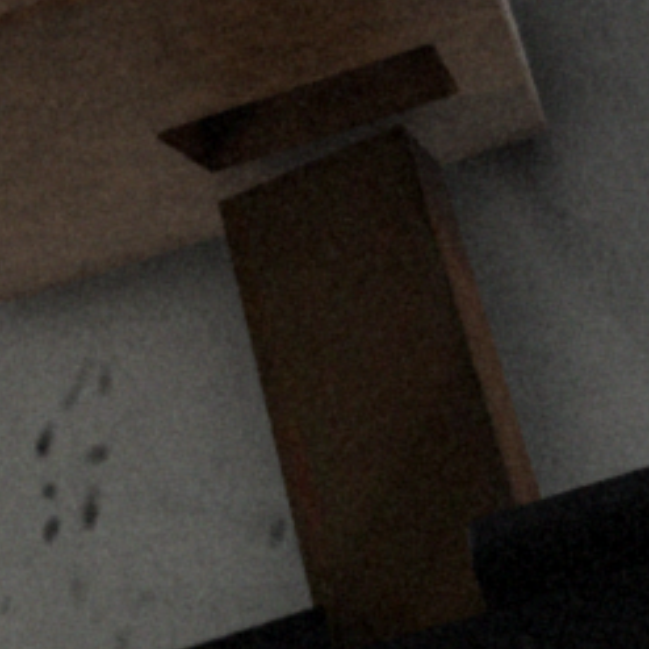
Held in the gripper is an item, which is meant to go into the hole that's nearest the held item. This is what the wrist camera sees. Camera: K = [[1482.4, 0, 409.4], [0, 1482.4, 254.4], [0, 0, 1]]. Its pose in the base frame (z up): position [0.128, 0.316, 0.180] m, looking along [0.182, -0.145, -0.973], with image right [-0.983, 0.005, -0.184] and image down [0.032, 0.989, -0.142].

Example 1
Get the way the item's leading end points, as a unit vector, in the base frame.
[0.30, -0.93, -0.21]
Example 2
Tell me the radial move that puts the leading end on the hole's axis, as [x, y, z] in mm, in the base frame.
[-2.6, -0.7, 13.8]
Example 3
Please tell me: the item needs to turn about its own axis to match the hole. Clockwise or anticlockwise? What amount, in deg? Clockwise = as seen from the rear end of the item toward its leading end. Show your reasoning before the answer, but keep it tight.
Across its leading end, its midline runs from (241, 219) to (422, 142)
Matched to the hole, that would run from (237, 215) to (425, 147)
So it's rolled about 7° anticlockwise
Final answer: 7 degrees clockwise
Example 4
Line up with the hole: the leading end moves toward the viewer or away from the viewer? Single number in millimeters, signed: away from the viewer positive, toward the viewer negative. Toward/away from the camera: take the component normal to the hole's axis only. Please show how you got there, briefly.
Leading end at (330, 181), hole at (314, 112)
Gap along the axis ≈ 3.8 mm
Pushed straight in, it lands at (321, 149)
Its miss has a component of 37.5 px away from the viewer
Scale that way ≈ 2.66 px/mm
Offset = 37.5 / 2.66 = 14.1 mm
Final answer: -14.1
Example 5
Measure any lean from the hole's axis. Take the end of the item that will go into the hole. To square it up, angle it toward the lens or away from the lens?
Toward the lens
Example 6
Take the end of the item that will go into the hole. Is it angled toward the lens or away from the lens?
Away from the lens
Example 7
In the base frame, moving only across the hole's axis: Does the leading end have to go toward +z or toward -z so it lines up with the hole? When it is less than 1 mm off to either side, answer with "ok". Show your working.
Move to the right ≈ 0.3 mm, along [-0.95, -0.26, -0.18]
Move away from the viewer ≈ -14.1 mm, along [0.17, 0.05, -0.98]
z: 0.3 × -0.18 + -14.1 × -0.98 = 13.8 mm
Final answer: +z
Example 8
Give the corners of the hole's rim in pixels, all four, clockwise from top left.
(151, 134), (433, 42), (461, 92), (211, 173)
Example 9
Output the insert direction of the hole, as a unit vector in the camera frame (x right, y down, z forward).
[-0.27, -0.94, 0.19]
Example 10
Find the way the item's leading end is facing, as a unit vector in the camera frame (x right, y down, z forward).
[-0.26, -0.88, 0.39]
